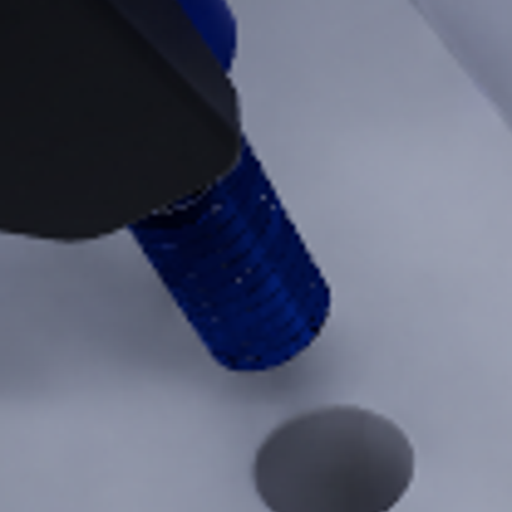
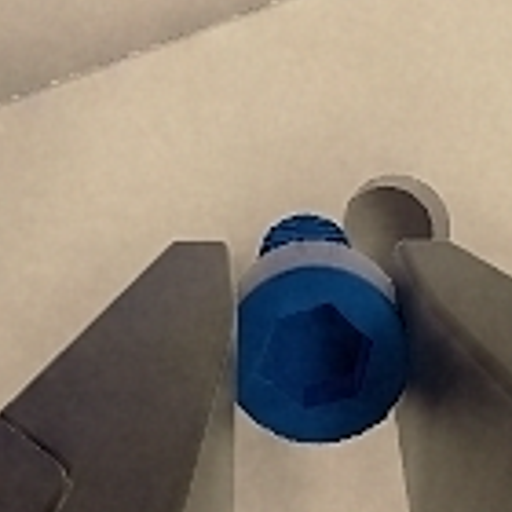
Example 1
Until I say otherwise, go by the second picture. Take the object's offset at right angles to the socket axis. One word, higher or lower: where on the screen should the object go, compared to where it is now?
higher

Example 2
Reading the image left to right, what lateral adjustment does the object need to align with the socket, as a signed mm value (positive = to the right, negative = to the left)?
+8.1 mm

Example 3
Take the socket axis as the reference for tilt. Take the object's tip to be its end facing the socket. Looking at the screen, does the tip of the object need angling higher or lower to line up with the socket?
Lower

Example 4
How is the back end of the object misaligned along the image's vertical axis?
Tilted down

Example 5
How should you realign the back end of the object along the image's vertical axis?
Tilt it up
